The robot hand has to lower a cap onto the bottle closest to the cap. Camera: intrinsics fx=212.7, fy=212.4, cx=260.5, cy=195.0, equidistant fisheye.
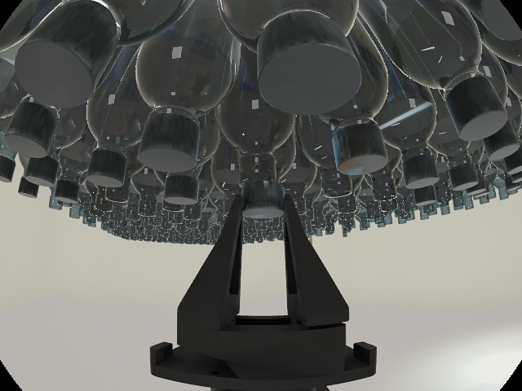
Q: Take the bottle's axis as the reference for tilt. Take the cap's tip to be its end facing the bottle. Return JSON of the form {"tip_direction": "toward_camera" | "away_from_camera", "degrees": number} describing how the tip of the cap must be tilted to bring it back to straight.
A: {"tip_direction": "toward_camera", "degrees": 4}

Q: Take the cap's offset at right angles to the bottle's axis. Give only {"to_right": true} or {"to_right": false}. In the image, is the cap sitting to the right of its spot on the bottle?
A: {"to_right": true}
